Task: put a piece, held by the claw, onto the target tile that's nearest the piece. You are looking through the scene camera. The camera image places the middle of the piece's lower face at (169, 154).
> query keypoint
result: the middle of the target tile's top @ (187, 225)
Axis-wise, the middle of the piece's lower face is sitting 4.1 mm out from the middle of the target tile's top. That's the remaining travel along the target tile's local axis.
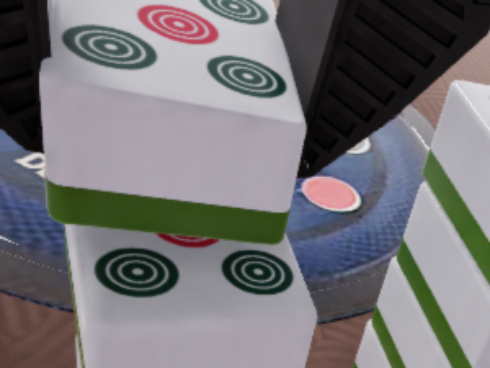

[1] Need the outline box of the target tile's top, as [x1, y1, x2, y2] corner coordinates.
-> [57, 137, 322, 326]
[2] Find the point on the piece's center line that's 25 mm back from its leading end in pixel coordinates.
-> (178, 24)
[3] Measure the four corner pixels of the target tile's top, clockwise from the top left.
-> (57, 137), (258, 155), (322, 317), (85, 326)
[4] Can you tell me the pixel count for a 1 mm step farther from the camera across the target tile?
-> 3.4
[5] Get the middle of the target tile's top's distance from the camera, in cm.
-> 14.3 cm
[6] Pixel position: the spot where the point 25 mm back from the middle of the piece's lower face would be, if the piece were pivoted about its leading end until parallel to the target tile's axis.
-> (176, 22)
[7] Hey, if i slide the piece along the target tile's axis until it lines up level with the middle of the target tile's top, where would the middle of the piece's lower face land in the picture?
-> (168, 172)
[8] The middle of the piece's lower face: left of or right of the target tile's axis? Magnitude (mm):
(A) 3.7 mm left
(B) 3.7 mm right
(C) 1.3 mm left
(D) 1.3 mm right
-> A
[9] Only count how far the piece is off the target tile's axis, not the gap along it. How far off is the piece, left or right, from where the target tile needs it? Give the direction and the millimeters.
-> 3.7 mm left
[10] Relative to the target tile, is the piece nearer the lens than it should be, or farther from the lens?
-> Farther
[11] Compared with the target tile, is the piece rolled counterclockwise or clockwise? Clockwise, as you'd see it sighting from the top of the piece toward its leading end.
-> clockwise
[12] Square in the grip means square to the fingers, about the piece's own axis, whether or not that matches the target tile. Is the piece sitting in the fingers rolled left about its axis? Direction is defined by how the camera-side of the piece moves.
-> yes
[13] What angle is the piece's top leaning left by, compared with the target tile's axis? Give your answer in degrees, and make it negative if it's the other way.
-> -1
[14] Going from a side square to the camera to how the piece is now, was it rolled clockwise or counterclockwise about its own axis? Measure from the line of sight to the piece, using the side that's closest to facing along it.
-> counterclockwise
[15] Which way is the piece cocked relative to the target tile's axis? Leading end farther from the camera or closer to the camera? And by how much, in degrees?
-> farther, 1°
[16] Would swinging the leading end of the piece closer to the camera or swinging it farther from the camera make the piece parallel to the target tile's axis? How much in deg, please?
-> closer, 1°
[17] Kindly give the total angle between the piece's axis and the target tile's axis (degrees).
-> 1°
